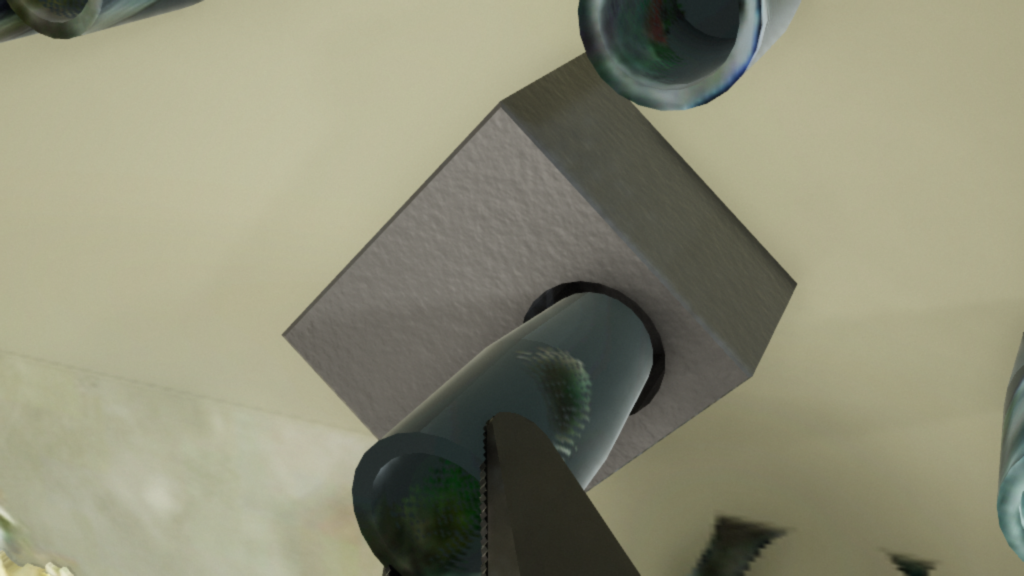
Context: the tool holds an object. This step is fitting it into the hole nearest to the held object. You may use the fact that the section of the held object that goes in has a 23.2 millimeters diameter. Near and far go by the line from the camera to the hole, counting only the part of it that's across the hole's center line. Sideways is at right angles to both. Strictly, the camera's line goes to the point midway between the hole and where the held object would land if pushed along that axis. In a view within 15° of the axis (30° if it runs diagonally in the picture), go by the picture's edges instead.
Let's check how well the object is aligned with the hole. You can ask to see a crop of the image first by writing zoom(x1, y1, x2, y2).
zoom(320, 130, 760, 570)
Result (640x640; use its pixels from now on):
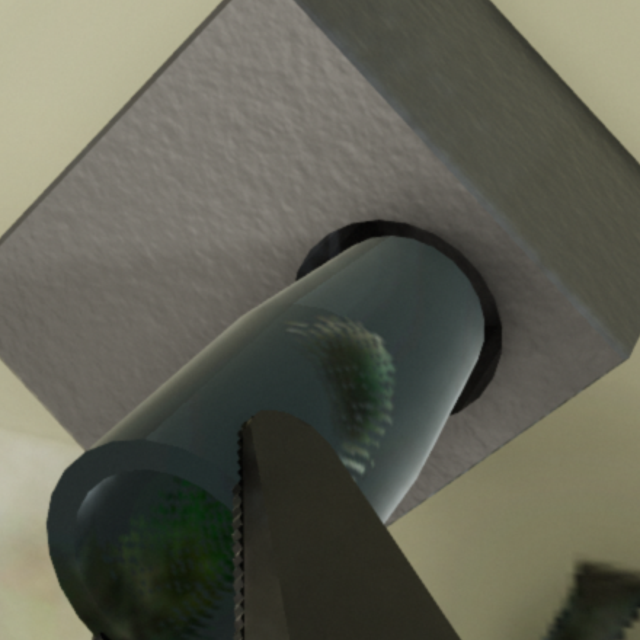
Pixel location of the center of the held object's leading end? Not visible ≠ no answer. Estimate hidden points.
(402, 316)
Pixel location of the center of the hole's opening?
(394, 323)
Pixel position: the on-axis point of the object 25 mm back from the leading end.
(306, 420)
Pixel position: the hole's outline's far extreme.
(338, 394)
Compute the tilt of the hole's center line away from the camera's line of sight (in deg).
33
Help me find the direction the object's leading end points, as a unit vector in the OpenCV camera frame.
[0.43, -0.35, 0.83]
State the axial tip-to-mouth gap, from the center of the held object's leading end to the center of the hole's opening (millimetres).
3
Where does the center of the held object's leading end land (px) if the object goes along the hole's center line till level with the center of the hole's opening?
(411, 304)
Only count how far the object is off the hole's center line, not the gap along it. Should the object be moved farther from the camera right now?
Yes
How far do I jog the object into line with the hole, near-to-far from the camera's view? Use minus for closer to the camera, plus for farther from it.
+3 mm
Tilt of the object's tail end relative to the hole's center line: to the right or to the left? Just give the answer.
Left
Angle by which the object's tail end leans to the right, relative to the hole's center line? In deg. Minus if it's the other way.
-2
